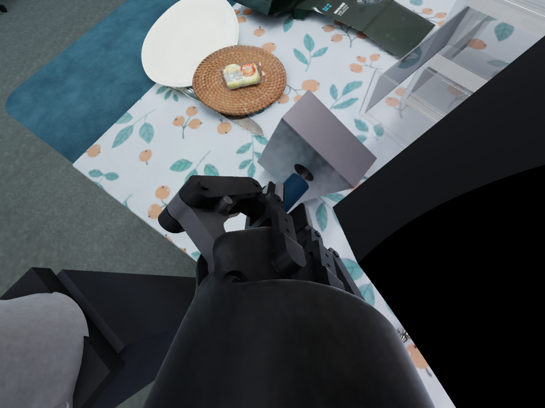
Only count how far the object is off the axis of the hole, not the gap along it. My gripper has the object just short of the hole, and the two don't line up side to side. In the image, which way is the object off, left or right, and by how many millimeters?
Right, 2.7 mm
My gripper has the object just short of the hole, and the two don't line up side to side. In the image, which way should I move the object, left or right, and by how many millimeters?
Left, 2.7 mm
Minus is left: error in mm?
2.7 mm
